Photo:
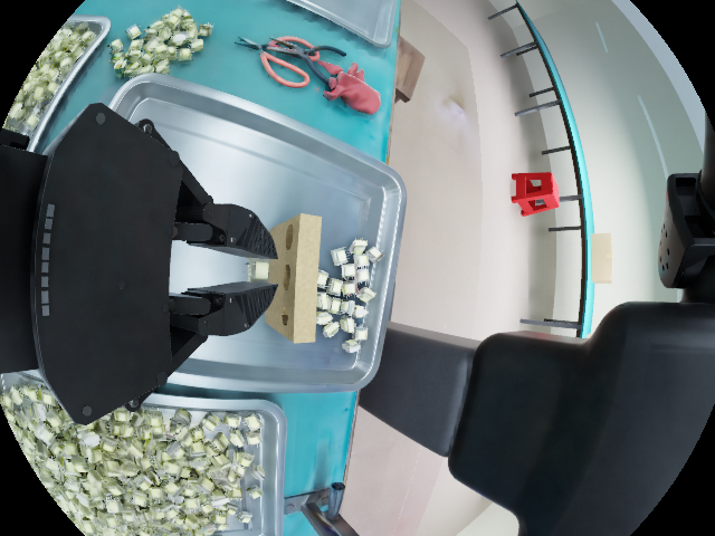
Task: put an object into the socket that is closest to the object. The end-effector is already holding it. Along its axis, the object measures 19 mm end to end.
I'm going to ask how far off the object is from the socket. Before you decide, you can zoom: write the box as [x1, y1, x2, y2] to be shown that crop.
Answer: [210, 200, 330, 320]
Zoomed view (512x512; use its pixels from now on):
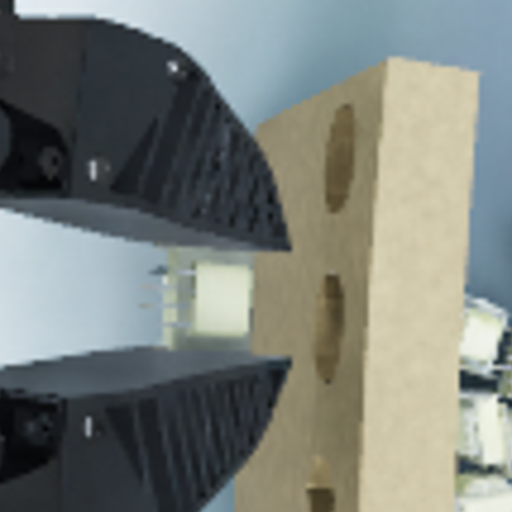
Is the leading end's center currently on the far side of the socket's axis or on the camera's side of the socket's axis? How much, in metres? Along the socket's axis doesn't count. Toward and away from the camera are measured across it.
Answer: Hard to tell from this view: probably between 0.0150 m to the camera's side and 0.0030 m to the camera's side. A closer look or another angle would help.
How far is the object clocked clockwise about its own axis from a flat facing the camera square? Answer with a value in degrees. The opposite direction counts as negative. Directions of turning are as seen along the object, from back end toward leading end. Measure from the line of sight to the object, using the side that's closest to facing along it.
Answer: 0
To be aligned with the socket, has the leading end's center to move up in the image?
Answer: no
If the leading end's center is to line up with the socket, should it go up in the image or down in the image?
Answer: down
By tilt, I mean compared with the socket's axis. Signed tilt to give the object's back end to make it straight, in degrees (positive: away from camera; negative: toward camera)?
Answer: +8°
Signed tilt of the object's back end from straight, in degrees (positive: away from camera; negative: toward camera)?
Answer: -8°
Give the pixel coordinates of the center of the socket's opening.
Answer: (327, 327)
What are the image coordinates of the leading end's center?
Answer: (246, 302)
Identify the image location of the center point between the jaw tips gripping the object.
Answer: (219, 300)
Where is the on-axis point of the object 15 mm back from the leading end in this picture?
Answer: (167, 297)
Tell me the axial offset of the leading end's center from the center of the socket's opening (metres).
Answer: 0.0181 m
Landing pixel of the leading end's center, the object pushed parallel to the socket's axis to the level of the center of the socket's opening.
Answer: (343, 308)
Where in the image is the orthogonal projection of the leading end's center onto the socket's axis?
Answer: (234, 321)
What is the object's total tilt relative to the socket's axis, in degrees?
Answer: 8°
